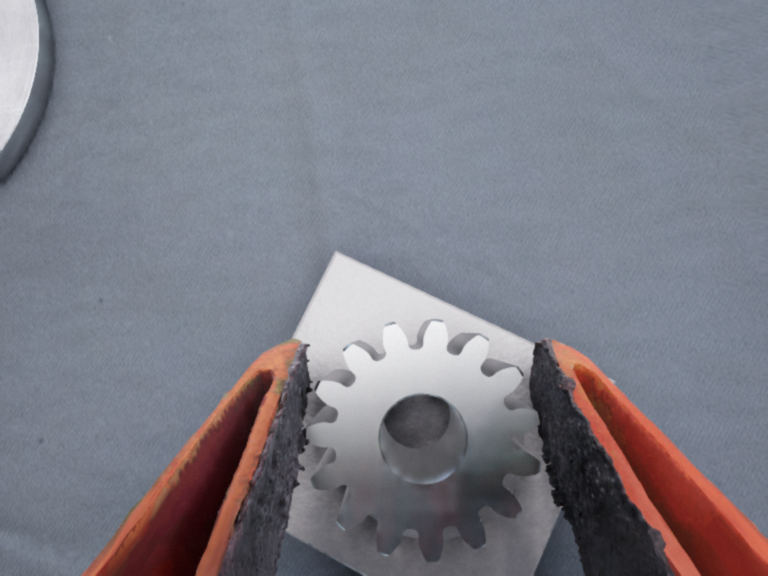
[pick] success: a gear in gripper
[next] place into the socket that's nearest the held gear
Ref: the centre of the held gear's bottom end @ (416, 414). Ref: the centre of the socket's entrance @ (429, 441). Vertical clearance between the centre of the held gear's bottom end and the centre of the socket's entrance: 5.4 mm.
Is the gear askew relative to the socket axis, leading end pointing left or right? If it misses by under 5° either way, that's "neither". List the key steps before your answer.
Leading end at (416, 414)
20 mm back along its center line: (421, 432)
If it were straight, that would be at (415, 424)
The difference has a component of 5.9 px right
At about 5.33 px/mm, that's 5.9 / 5.33 = 1.1 mm
Its rear end leans asin(1.1 / 20) = 3° that way, so its leading end points left
=> neither
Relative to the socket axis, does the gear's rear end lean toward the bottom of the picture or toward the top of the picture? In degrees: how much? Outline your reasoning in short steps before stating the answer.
Leading end at (416, 414)
20 mm back along its center line: (421, 432)
If it were straight, that would be at (415, 424)
The difference has a component of 7.5 px toward the bottom of the picture
At about 5.49 px/mm, that's 7.5 / 5.49 = 1.4 mm
Its rear end leans asin(1.4 / 20) = 4° that way, so its leading end points toward the top of the picture
=> down, 4°
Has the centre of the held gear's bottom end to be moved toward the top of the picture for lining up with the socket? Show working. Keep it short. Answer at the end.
Leading end at (416, 414), socket at (429, 441)
Gap along the axis ≈ 5.4 mm
Pushed straight in, it lands at (416, 411)
Its miss has a component of 29.7 px toward the top of the picture
Scale that way ≈ 4.35 px/mm
Offset = 29.7 / 4.35 = 6.8 mm
=> no
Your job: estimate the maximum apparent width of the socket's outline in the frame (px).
193 px
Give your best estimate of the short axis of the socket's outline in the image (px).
184 px
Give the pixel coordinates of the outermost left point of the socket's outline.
(337, 440)
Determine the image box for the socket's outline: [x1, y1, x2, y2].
[337, 348, 523, 540]
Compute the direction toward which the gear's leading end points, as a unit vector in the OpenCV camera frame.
[0.02, 0.08, 1.00]
